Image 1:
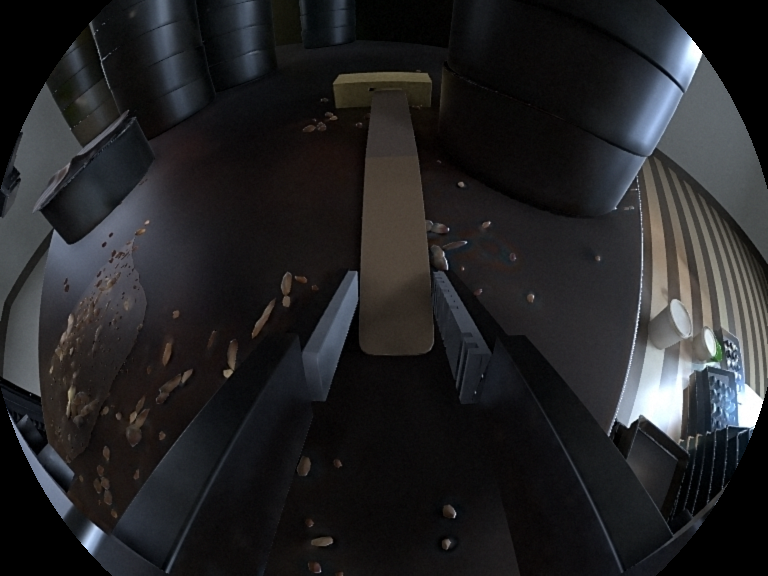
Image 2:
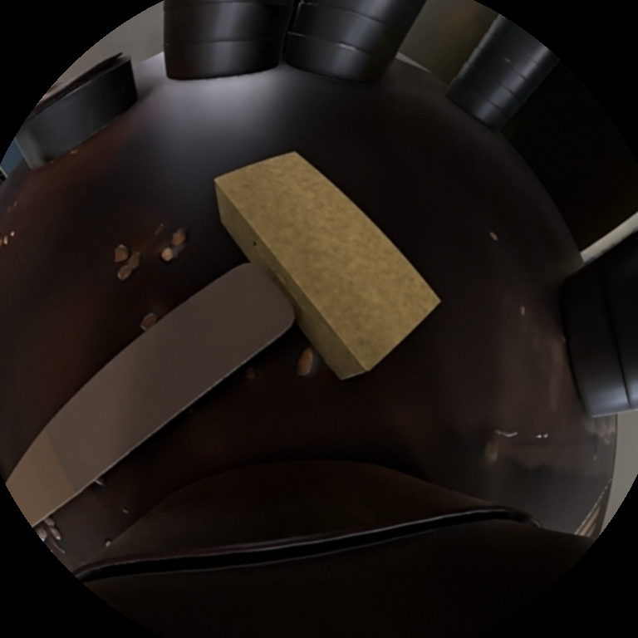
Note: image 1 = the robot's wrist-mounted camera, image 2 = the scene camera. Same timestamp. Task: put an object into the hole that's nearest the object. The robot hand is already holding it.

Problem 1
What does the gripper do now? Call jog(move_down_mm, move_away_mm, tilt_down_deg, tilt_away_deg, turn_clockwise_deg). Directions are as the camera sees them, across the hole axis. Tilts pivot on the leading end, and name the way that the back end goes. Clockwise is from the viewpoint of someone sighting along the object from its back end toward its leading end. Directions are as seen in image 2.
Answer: jog(-3.2, 0.7, -3, -3, 2)

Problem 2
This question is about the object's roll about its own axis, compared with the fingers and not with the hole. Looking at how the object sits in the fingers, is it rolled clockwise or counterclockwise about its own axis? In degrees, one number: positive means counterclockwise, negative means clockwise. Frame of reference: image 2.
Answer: 2
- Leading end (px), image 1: (389, 90)
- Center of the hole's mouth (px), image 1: (385, 89)
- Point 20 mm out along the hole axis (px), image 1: (385, 95)
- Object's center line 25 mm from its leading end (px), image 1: (389, 100)
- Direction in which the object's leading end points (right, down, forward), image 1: [0.00, -0.88, 0.48]
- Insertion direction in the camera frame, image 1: [0.02, -0.85, 0.53]
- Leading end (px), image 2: (277, 285)
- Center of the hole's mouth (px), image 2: (277, 274)
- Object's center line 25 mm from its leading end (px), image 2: (213, 330)
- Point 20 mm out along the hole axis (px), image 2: (225, 306)
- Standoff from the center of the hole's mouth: 2 mm
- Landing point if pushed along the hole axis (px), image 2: (283, 282)
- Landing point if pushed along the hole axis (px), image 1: (389, 89)
